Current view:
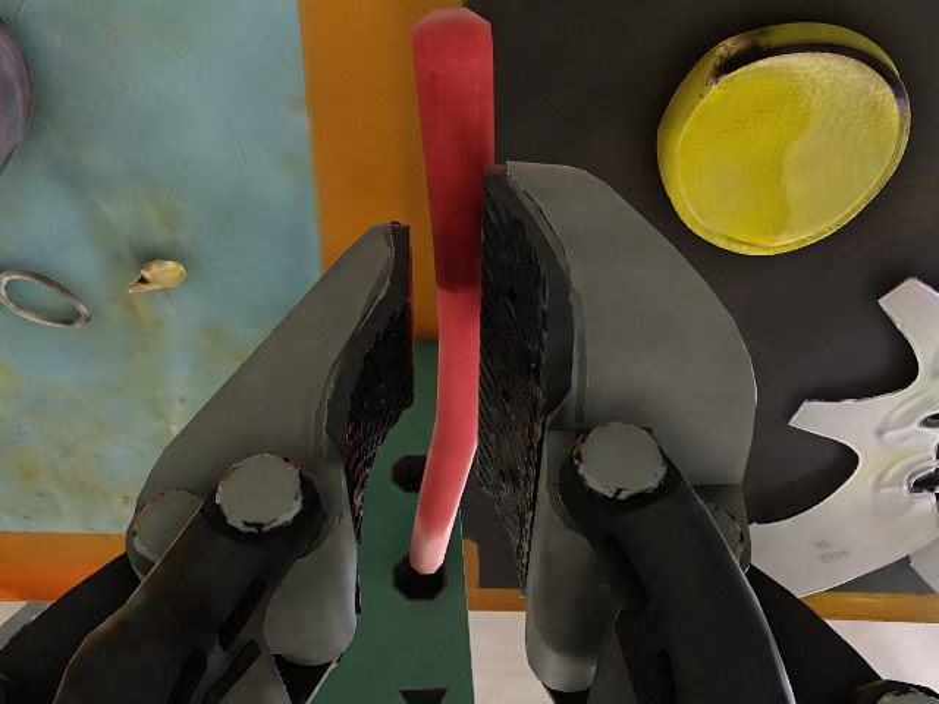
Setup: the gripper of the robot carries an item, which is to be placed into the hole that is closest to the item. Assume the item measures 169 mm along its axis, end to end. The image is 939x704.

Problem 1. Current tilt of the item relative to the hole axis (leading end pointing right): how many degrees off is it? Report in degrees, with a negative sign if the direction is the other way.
0
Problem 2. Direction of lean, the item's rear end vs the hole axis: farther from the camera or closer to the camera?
closer
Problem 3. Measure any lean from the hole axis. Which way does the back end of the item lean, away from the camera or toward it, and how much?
Toward the camera, 16 degrees.
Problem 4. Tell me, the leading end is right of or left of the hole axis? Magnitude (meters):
right, 0.002 m
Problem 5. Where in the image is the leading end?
(426, 557)
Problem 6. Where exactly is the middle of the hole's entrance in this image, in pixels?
(419, 576)
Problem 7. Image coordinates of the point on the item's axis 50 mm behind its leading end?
(428, 481)
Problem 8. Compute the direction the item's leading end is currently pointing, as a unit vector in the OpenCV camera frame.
[-0.05, 0.51, 0.86]
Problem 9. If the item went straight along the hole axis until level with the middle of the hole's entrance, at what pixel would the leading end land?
(425, 576)
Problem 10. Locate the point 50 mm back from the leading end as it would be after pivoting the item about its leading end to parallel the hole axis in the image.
(430, 426)
